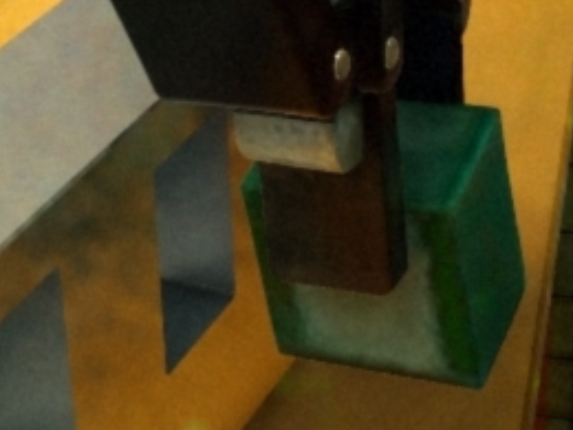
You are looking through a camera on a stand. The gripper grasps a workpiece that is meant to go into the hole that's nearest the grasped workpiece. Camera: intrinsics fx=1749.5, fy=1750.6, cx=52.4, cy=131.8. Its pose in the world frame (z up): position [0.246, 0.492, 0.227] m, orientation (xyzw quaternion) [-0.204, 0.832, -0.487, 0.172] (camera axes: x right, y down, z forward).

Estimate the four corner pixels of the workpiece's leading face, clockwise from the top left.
[291, 86], [328, 255], [274, 356], [231, 185]
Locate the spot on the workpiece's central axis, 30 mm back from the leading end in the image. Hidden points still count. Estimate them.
[444, 244]
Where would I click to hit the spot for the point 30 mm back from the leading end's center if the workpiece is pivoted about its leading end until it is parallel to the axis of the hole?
[444, 257]
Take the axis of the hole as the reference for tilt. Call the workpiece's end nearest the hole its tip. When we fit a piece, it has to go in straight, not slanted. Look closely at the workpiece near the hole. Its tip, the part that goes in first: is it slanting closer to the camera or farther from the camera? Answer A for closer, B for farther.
B
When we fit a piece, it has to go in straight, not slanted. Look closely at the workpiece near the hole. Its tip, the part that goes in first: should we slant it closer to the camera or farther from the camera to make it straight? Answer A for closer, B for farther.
A
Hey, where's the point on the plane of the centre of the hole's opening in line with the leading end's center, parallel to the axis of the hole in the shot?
[224, 210]
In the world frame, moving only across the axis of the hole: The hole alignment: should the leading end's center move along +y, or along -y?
+y
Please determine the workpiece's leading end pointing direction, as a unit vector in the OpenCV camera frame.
[-0.86, -0.10, 0.51]
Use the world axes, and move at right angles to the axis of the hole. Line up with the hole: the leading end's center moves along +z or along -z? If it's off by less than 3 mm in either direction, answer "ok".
ok
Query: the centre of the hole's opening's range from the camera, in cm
31.4 cm
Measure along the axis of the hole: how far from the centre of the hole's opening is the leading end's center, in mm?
12 mm
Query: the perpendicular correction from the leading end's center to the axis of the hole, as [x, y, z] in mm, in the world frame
[0.0, 11.3, 0.3]
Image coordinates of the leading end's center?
[283, 222]
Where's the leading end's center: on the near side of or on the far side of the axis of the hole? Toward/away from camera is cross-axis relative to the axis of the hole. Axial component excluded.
Far side
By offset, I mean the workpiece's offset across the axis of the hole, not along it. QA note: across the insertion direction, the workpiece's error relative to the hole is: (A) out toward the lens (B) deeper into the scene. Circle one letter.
B
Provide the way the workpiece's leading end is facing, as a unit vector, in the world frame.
[1.00, 0.01, -0.08]
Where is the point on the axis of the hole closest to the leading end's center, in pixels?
[257, 252]
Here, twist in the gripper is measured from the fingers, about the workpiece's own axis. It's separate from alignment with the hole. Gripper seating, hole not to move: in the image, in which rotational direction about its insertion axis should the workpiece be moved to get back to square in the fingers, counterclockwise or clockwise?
Clockwise
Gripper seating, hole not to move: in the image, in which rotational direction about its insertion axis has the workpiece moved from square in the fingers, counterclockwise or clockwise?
Counterclockwise
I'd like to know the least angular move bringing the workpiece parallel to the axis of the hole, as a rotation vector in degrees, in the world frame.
[0, -4, -1]
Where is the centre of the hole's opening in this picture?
[196, 238]
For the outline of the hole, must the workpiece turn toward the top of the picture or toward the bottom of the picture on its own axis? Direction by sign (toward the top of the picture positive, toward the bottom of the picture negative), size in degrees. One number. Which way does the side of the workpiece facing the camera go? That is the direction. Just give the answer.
12
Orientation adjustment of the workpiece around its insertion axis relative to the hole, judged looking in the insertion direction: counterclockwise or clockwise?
clockwise
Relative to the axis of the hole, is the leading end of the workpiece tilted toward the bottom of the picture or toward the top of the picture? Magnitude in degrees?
Down, 4°
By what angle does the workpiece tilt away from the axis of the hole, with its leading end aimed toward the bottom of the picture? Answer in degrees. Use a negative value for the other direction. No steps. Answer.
4
